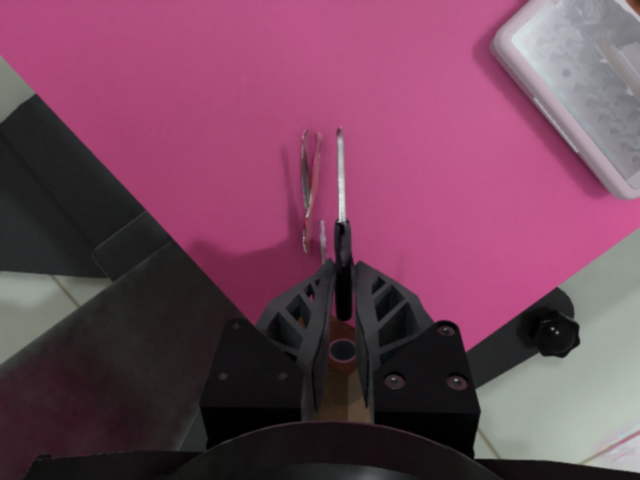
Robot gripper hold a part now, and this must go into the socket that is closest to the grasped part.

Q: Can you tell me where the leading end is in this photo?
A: [344, 316]

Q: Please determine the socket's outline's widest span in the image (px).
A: 26

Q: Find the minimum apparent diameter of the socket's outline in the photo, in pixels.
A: 20

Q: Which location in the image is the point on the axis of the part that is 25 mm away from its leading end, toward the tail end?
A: [343, 268]

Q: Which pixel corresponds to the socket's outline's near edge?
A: [343, 360]

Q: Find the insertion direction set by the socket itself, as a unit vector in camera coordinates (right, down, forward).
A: [0.03, 0.80, 0.59]

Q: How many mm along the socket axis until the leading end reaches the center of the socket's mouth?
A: 23.2 mm

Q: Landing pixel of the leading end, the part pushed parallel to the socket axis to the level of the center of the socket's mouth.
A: [344, 352]

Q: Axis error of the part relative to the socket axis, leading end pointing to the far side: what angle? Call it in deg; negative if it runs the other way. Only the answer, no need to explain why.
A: -5.2

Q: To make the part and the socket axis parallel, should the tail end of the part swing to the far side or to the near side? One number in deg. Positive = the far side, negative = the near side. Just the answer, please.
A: -5.2

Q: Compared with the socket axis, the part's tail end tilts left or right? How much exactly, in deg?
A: 1.0 degrees left

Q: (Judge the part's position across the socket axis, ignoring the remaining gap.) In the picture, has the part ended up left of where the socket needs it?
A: No
